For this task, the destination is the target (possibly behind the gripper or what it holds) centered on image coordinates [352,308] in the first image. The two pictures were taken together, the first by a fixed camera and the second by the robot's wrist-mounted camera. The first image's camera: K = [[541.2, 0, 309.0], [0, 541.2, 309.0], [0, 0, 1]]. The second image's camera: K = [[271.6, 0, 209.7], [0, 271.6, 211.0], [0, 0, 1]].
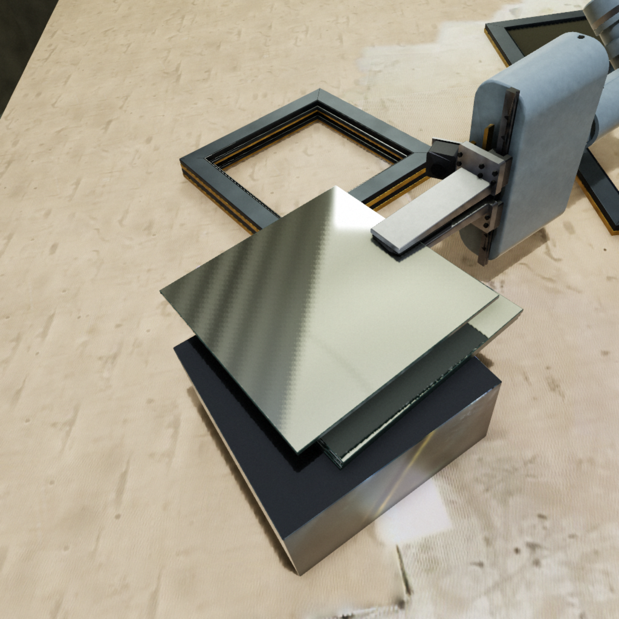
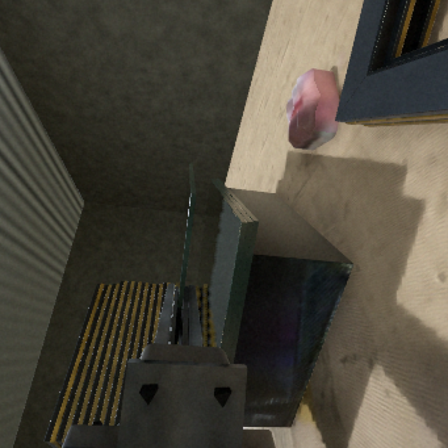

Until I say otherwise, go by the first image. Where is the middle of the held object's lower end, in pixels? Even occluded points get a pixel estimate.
[320, 295]
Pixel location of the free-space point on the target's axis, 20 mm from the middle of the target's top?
[351, 289]
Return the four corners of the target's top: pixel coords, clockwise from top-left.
[195, 308], [359, 203], [524, 308], [343, 464]
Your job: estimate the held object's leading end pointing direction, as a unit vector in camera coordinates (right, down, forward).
[0.12, 0.64, 0.76]
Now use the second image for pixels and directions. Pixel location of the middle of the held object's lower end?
[182, 265]
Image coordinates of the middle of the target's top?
[206, 288]
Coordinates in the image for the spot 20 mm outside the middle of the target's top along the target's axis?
[181, 286]
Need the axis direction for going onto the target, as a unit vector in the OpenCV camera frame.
[0.99, 0.11, 0.11]
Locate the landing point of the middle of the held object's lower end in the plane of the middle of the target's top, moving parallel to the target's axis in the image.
[206, 267]
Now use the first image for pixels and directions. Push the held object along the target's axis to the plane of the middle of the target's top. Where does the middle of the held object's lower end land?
[323, 315]
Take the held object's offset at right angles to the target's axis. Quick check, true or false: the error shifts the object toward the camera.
True
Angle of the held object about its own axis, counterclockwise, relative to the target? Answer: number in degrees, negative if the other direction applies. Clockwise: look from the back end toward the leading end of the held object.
-1
